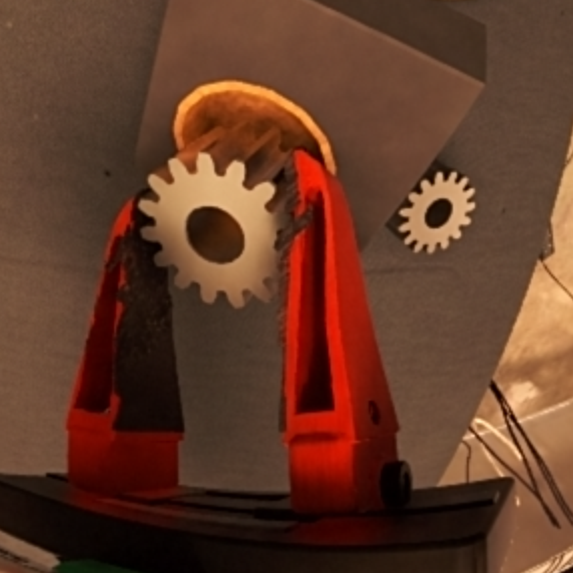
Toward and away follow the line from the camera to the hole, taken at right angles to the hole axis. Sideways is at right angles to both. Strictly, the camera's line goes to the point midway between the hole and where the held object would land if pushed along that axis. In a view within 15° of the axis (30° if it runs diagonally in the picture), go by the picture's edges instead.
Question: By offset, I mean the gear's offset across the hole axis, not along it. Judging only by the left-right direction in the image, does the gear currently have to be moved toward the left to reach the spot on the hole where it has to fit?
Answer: Yes
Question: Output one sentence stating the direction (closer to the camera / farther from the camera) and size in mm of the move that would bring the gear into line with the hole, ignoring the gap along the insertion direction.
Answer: Move it 3.8 mm closer to the camera.
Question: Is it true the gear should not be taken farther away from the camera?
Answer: Yes
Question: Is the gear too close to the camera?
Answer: No.
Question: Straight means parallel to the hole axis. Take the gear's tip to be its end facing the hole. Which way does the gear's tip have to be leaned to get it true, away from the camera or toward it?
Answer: Toward
